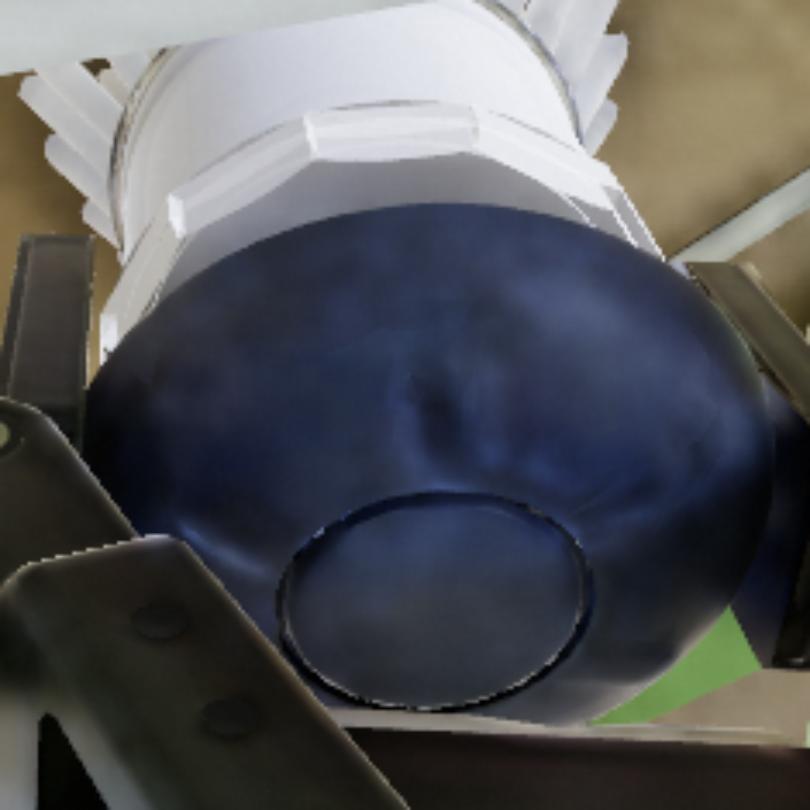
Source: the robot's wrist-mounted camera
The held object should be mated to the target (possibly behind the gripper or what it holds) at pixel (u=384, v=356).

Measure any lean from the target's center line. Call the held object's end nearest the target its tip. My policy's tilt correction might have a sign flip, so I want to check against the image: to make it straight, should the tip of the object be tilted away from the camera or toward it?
The tip should be tilted away from the camera.

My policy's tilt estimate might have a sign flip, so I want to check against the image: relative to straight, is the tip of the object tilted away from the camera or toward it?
The tip is tilted toward the camera.

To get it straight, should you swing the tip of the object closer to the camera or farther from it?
farther

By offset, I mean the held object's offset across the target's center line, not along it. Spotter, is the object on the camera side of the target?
No

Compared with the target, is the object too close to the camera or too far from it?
Too far
